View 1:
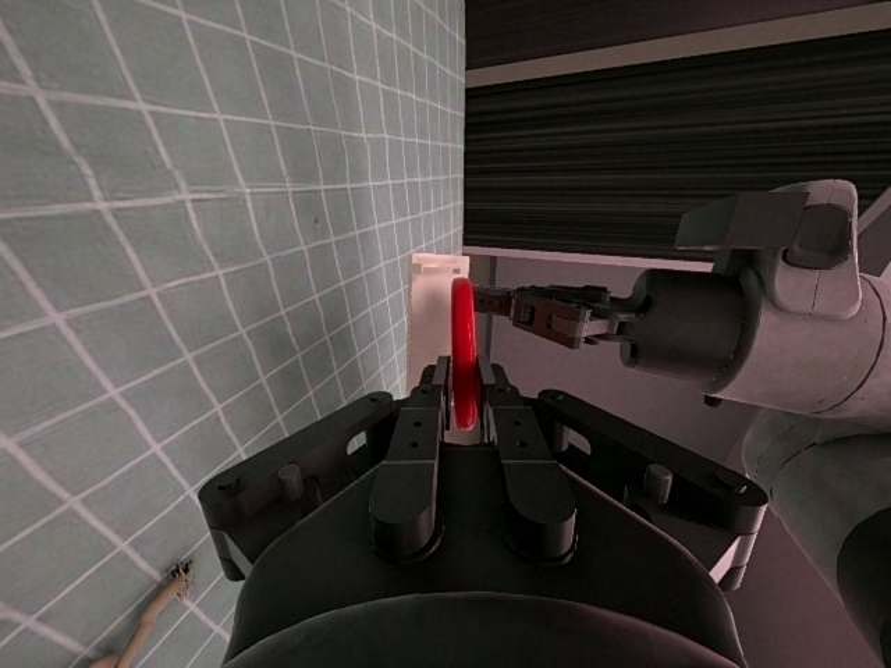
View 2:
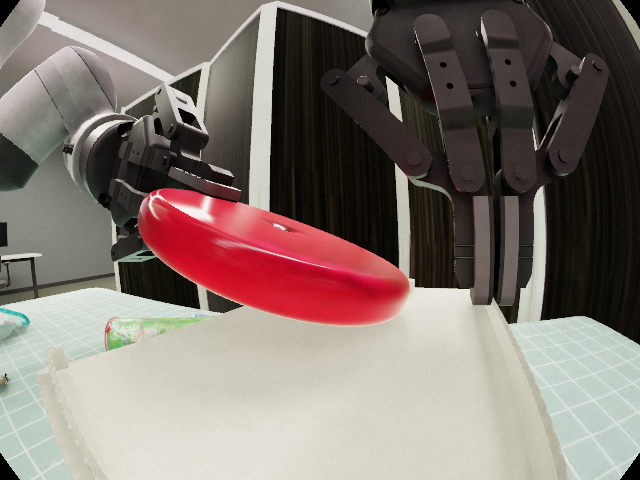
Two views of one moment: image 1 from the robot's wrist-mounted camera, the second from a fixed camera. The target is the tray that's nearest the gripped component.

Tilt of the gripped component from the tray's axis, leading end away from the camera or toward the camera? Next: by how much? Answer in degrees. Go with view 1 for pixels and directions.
Toward, 18 degrees
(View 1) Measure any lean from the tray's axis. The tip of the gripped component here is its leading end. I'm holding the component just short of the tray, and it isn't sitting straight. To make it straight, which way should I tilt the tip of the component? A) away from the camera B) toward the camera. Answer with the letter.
A
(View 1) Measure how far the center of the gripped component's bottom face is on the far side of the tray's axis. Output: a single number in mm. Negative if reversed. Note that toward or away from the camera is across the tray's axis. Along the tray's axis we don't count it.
-31.9
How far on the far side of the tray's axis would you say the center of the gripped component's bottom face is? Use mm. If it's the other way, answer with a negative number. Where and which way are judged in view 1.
-31.9
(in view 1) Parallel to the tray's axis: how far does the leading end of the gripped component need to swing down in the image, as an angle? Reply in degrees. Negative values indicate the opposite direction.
-13
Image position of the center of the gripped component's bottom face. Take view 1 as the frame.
(453, 352)
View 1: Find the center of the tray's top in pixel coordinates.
(441, 347)
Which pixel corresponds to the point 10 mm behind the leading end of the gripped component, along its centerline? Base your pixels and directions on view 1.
(468, 352)
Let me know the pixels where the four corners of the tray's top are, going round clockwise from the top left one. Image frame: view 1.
(412, 253), (470, 252), (457, 399), (407, 463)
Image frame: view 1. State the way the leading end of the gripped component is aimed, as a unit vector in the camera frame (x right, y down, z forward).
[-1.00, 0.02, 0.05]
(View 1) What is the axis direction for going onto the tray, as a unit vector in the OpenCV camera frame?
[-0.91, -0.17, 0.36]
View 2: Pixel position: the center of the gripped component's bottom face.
(272, 258)
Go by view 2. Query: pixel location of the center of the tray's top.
(339, 336)
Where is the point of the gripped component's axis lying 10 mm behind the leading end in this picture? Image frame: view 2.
(281, 232)
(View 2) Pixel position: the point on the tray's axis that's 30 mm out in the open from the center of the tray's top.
(337, 234)
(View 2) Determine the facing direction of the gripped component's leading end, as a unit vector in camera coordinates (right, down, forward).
[-0.34, 0.93, 0.12]
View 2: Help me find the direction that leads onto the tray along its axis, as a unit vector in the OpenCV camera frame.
[0.03, 1.00, 0.04]
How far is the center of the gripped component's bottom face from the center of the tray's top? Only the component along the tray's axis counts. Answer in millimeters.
21.5 mm
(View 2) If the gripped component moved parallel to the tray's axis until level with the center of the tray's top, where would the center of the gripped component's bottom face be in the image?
(275, 314)
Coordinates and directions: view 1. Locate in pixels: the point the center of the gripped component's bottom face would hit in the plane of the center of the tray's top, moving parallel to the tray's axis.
(424, 346)
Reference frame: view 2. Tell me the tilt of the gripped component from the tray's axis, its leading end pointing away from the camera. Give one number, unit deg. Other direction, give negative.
6
